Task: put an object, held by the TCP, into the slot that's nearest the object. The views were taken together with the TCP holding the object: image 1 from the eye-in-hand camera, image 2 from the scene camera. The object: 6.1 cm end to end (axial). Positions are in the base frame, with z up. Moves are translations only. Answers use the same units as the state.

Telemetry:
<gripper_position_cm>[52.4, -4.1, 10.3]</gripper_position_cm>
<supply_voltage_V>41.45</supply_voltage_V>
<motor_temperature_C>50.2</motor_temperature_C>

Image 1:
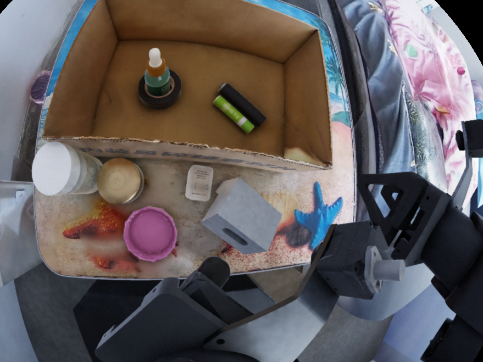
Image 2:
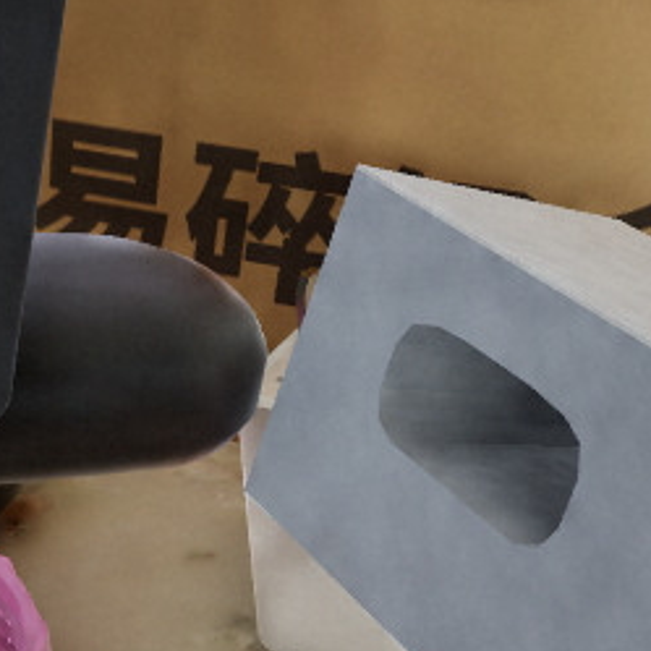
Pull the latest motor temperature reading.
50.2 C
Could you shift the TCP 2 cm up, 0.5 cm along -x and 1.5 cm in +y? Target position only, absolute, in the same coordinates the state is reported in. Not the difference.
[51.9, -2.6, 12.3]
